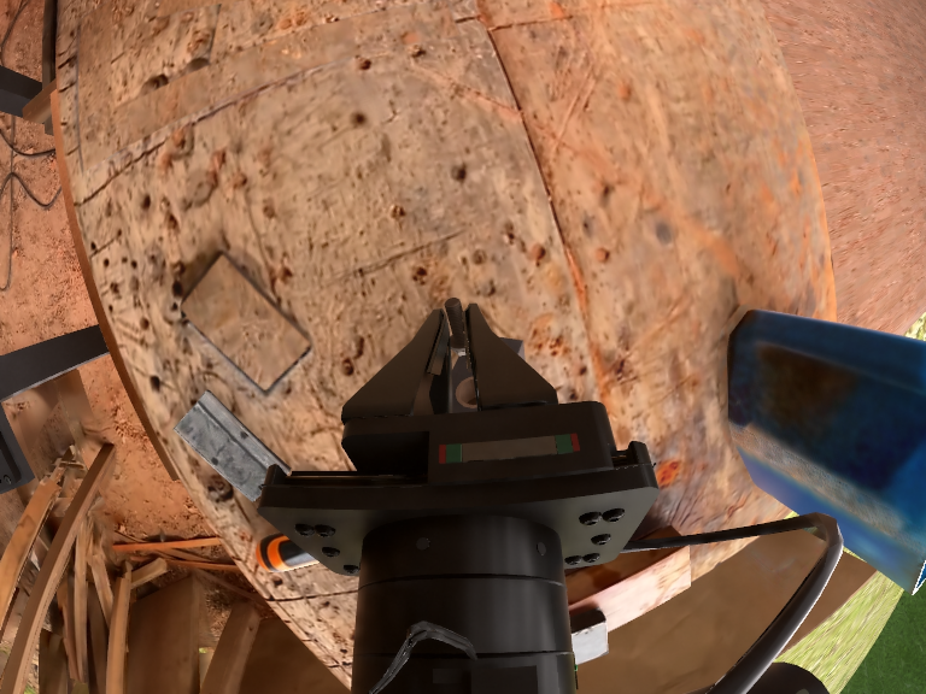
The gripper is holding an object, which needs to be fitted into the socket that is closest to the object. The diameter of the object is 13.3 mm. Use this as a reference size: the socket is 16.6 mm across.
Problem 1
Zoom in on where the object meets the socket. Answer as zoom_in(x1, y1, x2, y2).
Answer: zoom_in(390, 280, 560, 450)
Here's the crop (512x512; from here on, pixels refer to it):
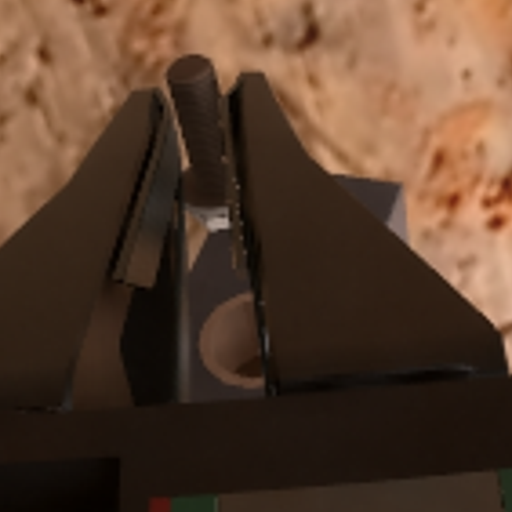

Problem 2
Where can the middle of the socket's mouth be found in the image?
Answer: [258, 337]

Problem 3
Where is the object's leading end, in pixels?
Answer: [226, 211]

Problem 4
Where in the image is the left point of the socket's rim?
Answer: [209, 349]

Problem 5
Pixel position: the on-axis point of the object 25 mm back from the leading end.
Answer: [190, 74]

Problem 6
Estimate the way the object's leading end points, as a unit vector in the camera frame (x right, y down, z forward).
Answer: [0.20, 0.76, 0.61]

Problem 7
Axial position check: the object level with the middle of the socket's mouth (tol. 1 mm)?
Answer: No

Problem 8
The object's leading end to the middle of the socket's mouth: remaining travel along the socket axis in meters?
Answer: 0.031 m

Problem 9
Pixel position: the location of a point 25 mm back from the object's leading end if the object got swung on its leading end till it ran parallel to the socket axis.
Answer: [195, 88]

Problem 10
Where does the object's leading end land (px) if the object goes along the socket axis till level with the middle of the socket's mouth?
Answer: [257, 335]

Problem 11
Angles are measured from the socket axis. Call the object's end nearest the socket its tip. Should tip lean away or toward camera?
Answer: away

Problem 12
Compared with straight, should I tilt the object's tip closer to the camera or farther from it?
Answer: Farther from the camera.

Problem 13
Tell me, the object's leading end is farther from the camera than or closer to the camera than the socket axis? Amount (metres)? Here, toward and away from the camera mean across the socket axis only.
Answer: Farther, 0.001 m
